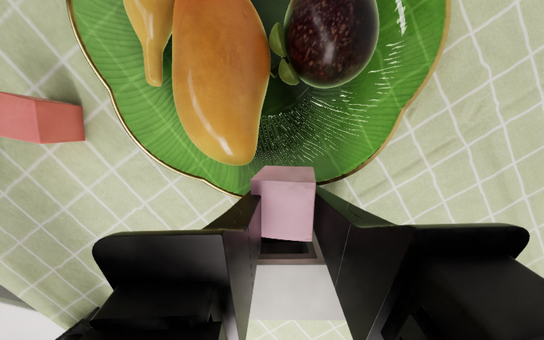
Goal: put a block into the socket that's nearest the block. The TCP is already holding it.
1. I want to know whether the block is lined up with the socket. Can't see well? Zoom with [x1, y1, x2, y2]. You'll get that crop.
[200, 130, 380, 310]
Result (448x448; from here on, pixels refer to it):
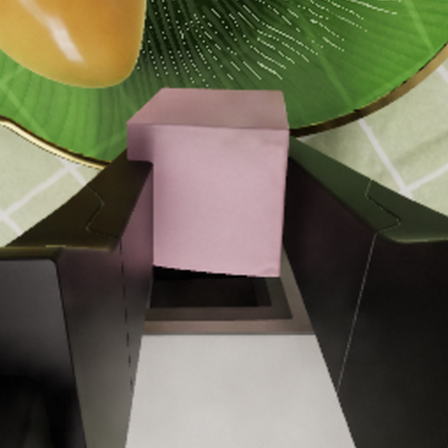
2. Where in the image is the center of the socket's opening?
(203, 263)
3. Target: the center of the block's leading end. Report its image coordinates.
(212, 230)
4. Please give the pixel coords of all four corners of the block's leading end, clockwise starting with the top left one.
(166, 194), (277, 204), (279, 282), (130, 264)
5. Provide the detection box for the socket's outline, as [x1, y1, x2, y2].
[137, 229, 273, 308]
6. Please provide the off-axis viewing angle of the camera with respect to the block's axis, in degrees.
58
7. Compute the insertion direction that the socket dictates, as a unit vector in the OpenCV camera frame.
[0.03, 0.97, 0.24]
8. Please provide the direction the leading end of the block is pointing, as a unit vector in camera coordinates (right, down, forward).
[0.02, 0.97, 0.24]
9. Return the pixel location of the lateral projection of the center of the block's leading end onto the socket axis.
(202, 207)
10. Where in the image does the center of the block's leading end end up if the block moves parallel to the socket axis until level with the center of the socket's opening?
(213, 290)
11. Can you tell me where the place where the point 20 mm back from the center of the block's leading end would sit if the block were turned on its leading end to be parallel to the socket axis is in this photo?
(212, 158)
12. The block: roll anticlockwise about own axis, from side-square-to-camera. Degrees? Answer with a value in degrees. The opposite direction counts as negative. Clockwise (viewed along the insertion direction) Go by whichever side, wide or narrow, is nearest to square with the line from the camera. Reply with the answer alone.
-8
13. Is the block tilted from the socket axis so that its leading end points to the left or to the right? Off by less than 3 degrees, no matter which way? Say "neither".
neither
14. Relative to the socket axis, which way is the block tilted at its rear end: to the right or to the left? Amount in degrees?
1 degree right
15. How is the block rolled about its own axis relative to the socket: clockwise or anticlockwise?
clockwise
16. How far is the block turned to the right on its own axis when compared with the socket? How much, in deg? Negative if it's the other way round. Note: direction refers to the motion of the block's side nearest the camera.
-11
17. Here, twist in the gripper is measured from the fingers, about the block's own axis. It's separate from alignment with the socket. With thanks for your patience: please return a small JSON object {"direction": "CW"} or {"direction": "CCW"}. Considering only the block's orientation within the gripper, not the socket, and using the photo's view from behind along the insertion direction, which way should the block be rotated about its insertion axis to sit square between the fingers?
{"direction": "CCW"}
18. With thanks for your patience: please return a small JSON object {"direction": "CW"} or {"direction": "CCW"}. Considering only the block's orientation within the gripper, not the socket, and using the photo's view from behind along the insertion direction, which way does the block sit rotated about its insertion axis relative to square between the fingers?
{"direction": "CW"}
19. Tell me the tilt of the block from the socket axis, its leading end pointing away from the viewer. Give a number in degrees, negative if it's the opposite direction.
0
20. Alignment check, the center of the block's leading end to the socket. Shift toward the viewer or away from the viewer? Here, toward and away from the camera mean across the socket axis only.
away
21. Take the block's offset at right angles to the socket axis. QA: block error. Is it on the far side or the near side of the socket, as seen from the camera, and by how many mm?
Near side, 11.8 mm
